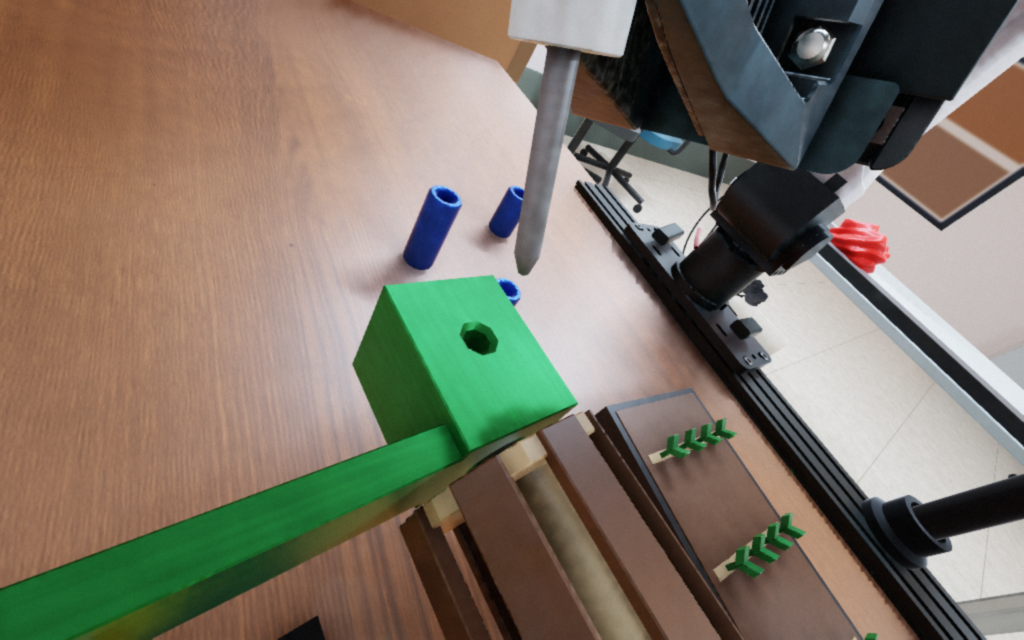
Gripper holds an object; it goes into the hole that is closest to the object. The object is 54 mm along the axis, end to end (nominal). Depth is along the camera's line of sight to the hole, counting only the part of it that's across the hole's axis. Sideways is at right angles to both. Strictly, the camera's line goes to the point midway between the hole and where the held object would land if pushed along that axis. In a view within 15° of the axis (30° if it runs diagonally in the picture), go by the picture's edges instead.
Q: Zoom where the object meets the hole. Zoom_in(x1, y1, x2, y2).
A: zoom_in(380, 10, 790, 420)
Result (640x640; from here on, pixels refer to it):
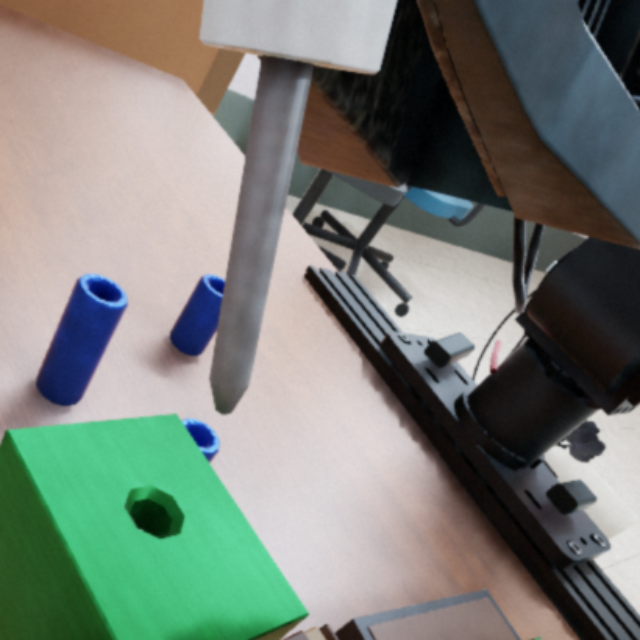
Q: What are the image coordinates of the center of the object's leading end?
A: (223, 412)
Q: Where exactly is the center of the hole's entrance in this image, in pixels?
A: (155, 511)
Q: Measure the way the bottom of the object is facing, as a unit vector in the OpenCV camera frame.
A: [-0.15, 0.83, 0.54]
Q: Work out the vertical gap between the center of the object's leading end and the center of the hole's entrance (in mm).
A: 19 mm
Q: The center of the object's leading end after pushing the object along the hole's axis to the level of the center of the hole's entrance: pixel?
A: (149, 518)
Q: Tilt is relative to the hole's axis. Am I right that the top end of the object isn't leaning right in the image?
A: Yes
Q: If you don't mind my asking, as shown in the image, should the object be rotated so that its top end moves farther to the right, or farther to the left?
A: Its top end should move 22° farther to the right.
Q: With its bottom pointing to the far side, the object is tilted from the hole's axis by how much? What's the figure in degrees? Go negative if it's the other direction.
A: -5
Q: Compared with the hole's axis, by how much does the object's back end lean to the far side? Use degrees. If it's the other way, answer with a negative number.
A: 5
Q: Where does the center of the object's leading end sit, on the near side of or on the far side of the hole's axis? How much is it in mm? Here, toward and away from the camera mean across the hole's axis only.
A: Near side, 2 mm
